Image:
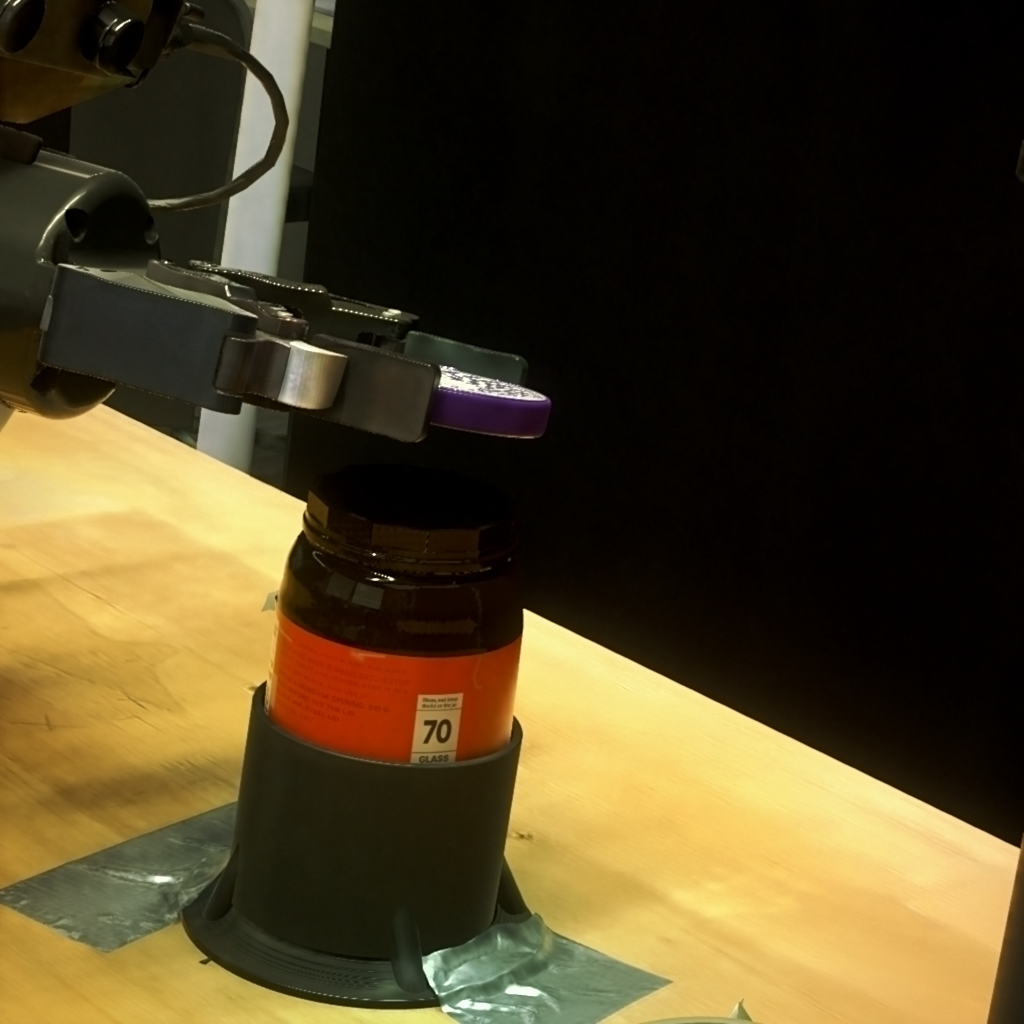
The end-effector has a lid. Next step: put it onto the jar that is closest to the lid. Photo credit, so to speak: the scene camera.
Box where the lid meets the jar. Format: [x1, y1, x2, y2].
[270, 320, 670, 720]
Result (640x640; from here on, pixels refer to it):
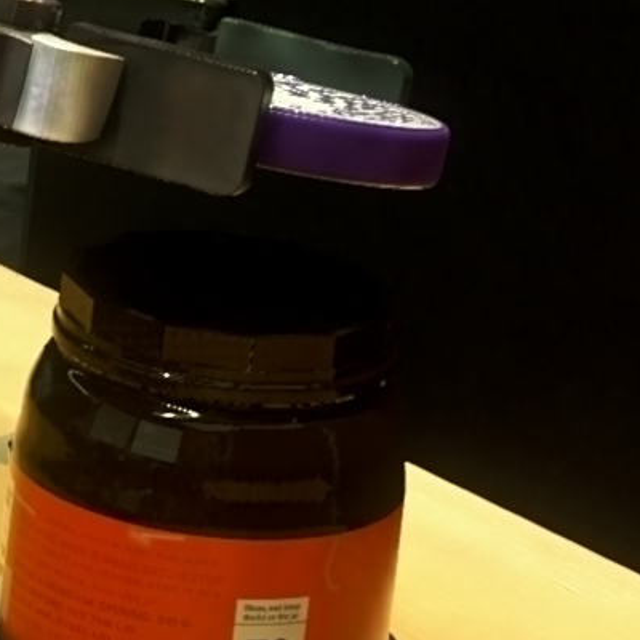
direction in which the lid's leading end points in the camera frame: [-0.21, 0.97, 0.14]

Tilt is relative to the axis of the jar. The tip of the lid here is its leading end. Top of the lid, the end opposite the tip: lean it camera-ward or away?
Camera-ward
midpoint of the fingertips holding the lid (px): (357, 138)
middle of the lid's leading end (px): (255, 144)

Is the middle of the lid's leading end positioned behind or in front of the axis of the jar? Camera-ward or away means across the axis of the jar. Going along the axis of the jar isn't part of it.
behind

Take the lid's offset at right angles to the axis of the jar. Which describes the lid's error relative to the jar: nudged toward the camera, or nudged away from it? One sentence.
It's nudged away from the camera.
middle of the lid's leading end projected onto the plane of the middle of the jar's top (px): (240, 273)

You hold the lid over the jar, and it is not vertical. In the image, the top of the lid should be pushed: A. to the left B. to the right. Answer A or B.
A

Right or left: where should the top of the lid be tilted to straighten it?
left
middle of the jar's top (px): (231, 282)
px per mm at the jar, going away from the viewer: 1.7

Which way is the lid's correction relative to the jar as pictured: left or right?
Left

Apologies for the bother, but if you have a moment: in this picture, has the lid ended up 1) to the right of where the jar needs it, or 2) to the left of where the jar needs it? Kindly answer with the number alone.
1
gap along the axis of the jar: 24.0 mm
